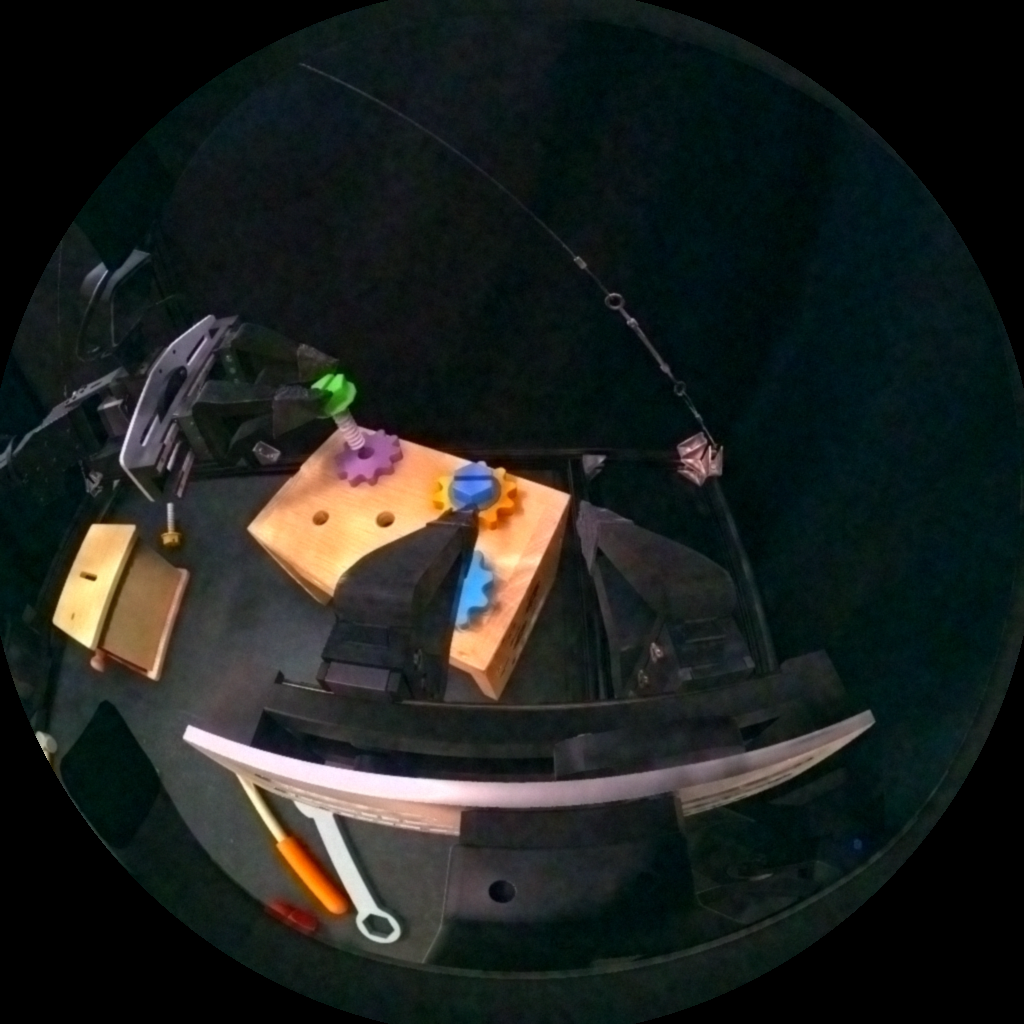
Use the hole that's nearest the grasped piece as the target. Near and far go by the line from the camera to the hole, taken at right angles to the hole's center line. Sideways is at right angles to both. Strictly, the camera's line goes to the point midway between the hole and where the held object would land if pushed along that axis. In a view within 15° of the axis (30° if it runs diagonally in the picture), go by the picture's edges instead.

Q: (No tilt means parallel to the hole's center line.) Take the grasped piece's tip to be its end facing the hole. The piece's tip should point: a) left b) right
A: a
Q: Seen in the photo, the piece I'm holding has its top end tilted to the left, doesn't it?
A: Yes
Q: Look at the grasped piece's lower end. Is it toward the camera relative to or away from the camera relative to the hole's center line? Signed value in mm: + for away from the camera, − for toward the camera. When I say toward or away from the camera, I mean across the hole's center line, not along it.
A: +5.5
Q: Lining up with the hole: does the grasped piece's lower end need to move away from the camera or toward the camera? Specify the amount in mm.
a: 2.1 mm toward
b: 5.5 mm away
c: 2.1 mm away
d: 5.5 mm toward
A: d
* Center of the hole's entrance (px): (366,452)
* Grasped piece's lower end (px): (357,445)
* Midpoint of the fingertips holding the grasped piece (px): (337,381)
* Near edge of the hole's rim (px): (368,458)
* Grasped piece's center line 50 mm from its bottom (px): (330,396)
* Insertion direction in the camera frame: [0.01, 0.60, 0.80]
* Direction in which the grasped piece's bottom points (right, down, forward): [0.07, 0.51, 0.86]
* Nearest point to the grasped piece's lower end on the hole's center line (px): (364,447)
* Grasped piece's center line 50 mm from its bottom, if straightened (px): (336,391)
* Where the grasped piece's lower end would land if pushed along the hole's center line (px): (359,450)
